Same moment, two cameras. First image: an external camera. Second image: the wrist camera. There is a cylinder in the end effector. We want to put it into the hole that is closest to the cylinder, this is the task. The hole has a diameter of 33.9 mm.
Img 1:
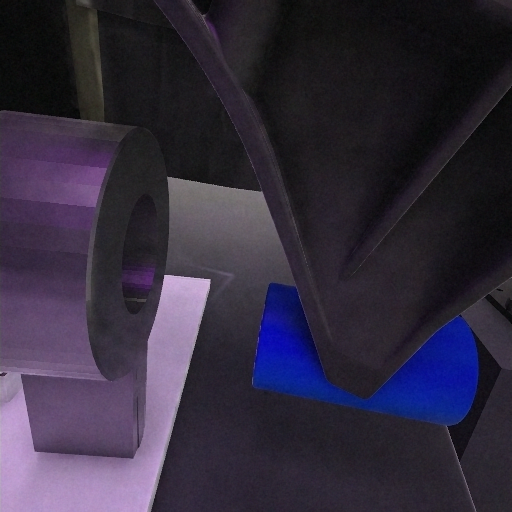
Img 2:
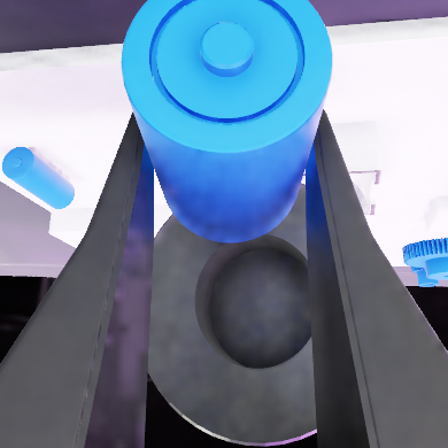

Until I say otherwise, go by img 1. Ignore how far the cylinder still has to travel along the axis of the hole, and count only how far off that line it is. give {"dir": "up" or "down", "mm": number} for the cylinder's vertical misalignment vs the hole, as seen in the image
{"dir": "down", "mm": 20}

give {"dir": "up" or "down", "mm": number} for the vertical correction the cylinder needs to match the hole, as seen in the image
{"dir": "up", "mm": 20}

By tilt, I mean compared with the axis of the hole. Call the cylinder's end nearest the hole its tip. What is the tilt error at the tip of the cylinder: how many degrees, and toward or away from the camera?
7.5° away from the camera

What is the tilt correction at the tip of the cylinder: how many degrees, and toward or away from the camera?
7.5° toward the camera

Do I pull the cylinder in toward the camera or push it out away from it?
Pull it in toward the camera, 12 mm.

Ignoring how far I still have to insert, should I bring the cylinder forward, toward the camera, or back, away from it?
I should bring it forward.

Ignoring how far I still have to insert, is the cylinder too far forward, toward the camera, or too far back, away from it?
It's too far back.

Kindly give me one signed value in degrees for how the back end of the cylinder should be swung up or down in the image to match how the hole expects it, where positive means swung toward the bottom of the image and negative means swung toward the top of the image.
-4.4°

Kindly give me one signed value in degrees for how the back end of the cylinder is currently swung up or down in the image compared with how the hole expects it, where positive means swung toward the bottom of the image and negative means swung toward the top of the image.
+4.4°

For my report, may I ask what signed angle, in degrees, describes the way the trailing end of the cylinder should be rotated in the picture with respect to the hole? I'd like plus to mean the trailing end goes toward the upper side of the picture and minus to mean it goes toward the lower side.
+4.4°
